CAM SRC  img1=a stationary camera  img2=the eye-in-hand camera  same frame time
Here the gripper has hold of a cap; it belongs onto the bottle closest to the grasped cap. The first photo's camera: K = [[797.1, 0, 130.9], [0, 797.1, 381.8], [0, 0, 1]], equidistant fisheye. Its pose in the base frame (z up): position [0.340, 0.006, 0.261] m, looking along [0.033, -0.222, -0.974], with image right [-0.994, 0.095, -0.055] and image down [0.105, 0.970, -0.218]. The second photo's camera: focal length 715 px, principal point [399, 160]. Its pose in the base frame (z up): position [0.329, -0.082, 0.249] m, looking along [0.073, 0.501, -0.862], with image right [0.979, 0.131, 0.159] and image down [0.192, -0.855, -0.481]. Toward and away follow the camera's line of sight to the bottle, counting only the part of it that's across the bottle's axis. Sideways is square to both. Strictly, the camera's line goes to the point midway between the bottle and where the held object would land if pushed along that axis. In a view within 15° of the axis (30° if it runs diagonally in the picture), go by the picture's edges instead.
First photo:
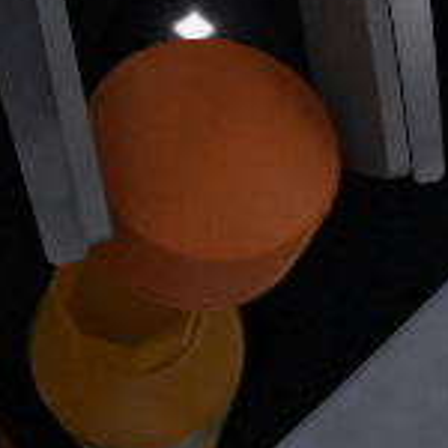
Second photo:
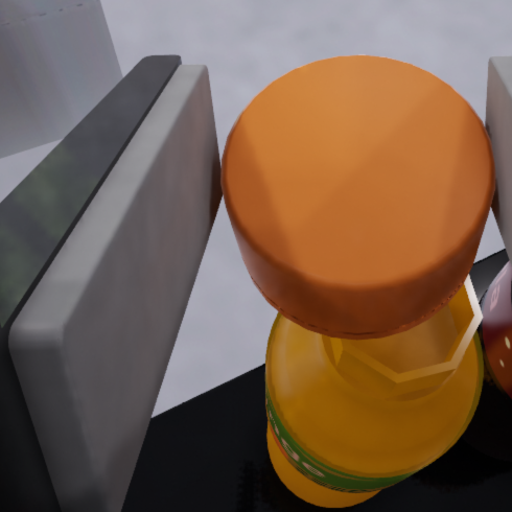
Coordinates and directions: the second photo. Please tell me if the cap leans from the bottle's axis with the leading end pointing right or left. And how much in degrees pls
Right, 6.7°
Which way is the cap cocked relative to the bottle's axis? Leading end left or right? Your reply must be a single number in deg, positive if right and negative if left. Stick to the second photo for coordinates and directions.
+6.7
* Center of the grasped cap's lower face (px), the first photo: [194, 201]
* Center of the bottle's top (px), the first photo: [125, 282]
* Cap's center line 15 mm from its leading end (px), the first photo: [211, 148]
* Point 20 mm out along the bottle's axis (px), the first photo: [116, 237]
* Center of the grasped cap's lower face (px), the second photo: [360, 223]
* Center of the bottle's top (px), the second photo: [406, 303]
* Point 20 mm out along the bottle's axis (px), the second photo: [429, 262]
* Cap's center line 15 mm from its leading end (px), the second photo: [359, 169]
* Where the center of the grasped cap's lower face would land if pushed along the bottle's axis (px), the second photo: [341, 292]
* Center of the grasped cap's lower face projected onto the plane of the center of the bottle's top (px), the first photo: [191, 274]
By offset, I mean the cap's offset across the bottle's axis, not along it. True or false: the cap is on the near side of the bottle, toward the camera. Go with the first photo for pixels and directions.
False
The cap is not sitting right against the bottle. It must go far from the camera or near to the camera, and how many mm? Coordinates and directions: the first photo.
Near to the camera, by 0.6 mm.
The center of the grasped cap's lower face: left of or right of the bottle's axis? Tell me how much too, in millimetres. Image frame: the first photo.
Right, 11.5 mm
